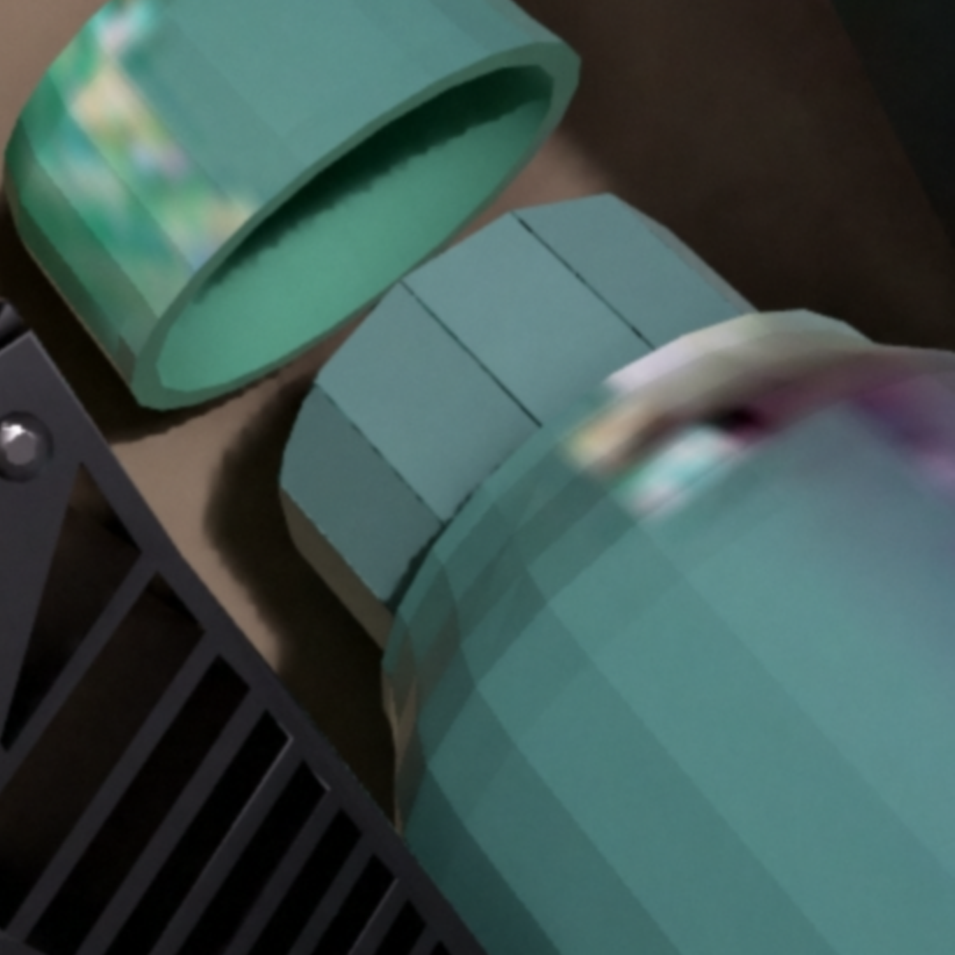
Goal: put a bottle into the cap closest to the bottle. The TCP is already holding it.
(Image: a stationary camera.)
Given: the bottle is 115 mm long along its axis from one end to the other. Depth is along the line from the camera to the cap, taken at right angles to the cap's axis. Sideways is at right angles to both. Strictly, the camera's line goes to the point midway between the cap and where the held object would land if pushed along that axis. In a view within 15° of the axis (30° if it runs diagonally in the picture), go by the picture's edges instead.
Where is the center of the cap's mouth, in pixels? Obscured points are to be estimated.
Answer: [355, 234]

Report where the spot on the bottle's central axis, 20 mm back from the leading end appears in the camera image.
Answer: [656, 574]

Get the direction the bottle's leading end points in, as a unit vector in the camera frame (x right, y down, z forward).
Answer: [-0.44, -0.65, 0.62]

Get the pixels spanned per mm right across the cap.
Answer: 13.9

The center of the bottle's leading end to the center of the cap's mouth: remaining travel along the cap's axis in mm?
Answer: 15 mm

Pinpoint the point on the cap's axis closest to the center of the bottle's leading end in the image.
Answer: [481, 388]

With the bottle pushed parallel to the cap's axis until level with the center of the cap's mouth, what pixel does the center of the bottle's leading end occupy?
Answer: [351, 235]

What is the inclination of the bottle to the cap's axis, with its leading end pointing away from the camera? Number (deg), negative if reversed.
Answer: 19

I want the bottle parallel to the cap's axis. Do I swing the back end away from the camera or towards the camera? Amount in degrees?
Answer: 19° away
